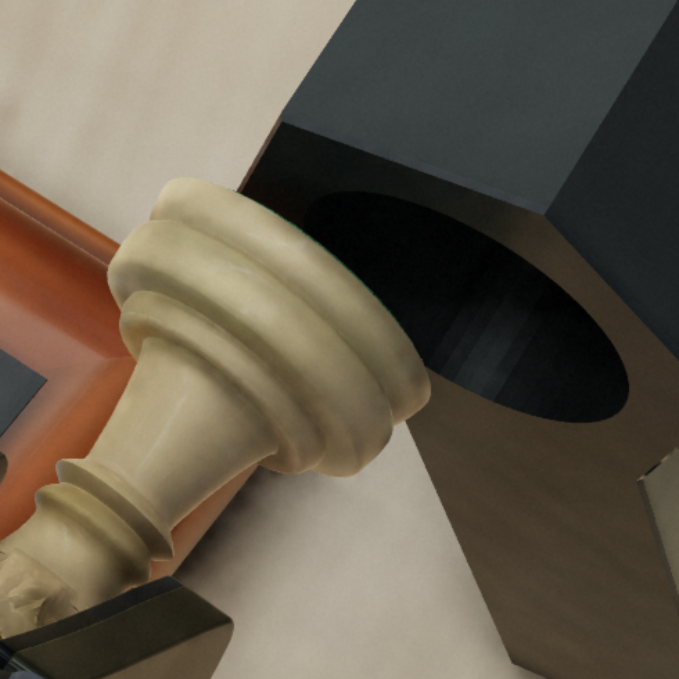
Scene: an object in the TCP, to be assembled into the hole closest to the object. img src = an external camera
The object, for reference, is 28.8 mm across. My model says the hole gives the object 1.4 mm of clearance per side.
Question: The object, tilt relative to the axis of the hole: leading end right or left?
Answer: right
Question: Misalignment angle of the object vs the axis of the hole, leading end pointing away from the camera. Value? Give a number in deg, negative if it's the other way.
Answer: -4
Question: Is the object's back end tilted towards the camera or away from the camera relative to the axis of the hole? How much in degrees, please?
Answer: away, 4°
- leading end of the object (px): (298,291)
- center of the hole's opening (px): (463,309)
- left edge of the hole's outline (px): (306,210)
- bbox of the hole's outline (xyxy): [303, 191, 628, 422]
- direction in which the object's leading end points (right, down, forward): [0.62, -0.73, 0.29]
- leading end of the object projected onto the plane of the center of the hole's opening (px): (334,235)
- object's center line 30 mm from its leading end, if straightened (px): (112,578)
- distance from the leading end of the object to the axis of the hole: 12.8 mm
